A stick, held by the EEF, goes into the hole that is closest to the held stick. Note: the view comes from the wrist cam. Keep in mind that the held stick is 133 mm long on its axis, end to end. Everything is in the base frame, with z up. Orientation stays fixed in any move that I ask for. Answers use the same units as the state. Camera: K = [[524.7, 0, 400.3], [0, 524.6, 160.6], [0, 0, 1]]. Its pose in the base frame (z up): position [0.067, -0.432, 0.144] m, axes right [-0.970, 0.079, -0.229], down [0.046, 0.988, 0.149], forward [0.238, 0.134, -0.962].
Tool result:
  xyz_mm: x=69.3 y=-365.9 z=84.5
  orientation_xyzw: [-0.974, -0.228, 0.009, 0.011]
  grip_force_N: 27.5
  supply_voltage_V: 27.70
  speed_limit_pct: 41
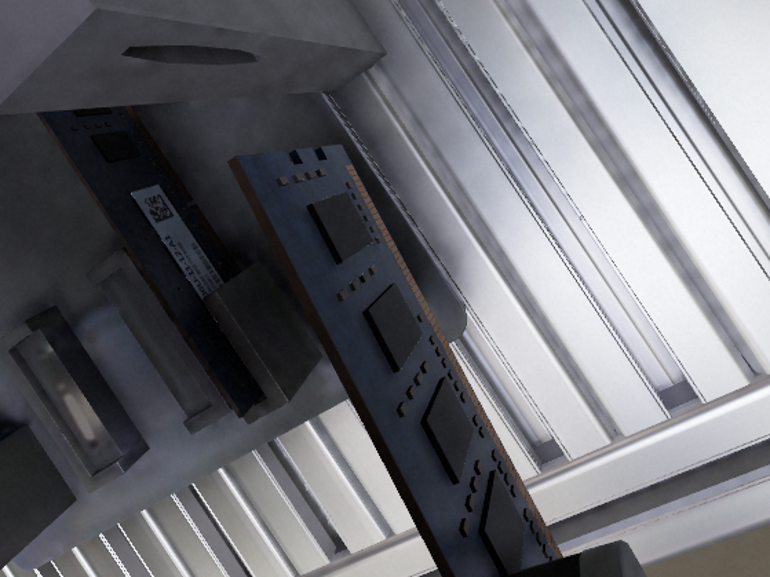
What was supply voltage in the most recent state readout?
27.70 V

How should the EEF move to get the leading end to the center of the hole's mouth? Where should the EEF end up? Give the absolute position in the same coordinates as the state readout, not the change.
x=80.4 y=-379.9 z=85.5
